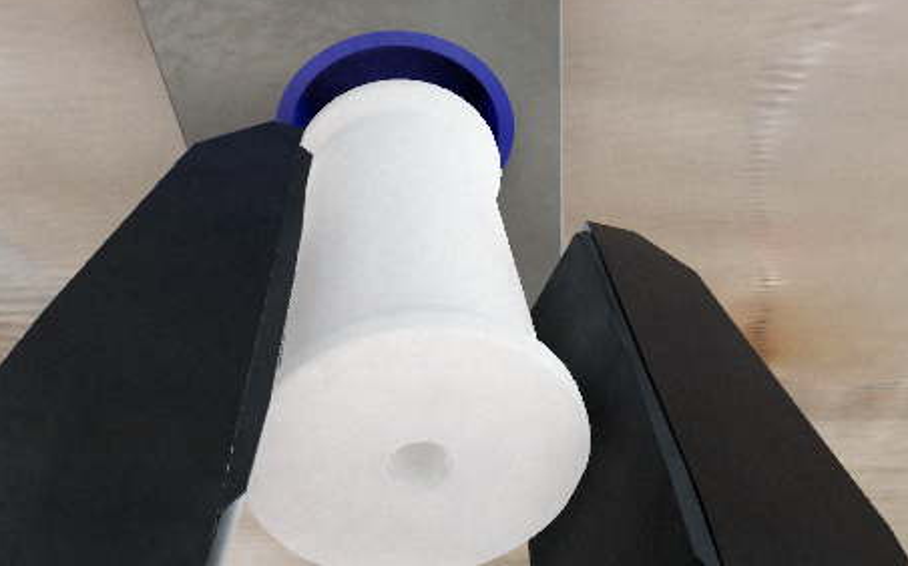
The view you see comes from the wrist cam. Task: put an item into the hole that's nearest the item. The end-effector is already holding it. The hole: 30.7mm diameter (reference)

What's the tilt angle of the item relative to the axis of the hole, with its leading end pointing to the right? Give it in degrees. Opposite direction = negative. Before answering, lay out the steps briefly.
Leading end at x=397, y=172
30 mm back along its center line: x=407, y=312
If it were straight, that would be at x=396, y=340
The difference has a component of 10.8 px to the right
At about 9.07 px/mm, that's 10.8 / 9.07 = 1.2 mm
Its tail end leans asin(1.2 / 30) = 2° that way, so its leading end points to the left
Final answer: -2
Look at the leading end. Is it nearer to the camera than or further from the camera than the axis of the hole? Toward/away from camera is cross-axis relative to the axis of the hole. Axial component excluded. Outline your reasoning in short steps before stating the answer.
Leading end at x=397, y=172, hole at x=396, y=136
Gap along the axis ≈ 3.5 mm
Pushed straight in, it lands at x=397, y=157
Its miss has a component of 21.2 px further from the camera
Scale that way ≈ 5.36 px/mm
Offset = 21.2 / 5.36 = 4.0 mm
Final answer: further
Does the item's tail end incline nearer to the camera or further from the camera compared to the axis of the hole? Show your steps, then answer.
If it were straight, the item would be seen about 39° from end-on
It's seen about 31° from end-on
Its tail end leans 39 - 31 = 8° nearer to the camera, so its leading end points further from the camera
Final answer: nearer
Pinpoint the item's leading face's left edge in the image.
x=294, y=174
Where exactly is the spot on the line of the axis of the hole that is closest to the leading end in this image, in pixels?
x=396, y=150
